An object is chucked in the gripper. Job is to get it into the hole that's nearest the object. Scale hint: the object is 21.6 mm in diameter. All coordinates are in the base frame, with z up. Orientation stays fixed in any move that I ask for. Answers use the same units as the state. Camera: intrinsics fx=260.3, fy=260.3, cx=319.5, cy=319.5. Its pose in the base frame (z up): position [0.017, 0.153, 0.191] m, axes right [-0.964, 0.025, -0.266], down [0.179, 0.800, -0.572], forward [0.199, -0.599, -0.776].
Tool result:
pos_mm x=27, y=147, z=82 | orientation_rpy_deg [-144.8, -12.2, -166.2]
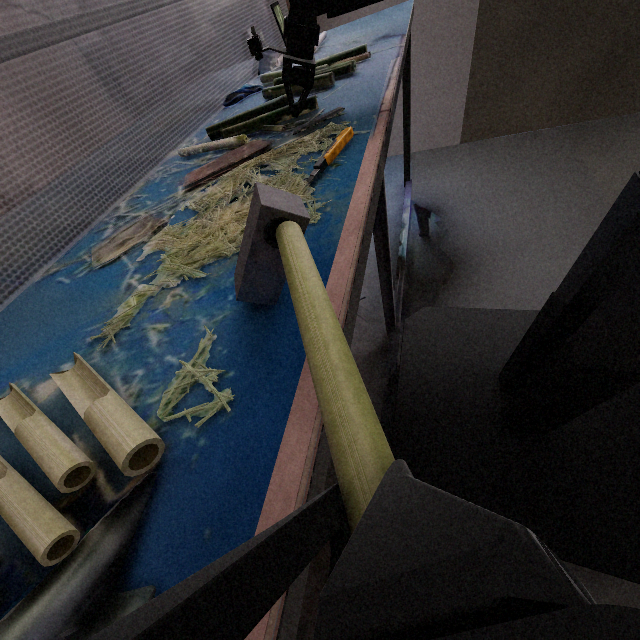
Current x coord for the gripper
27
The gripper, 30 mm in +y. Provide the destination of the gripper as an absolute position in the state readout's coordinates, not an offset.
x=27, y=177, z=82
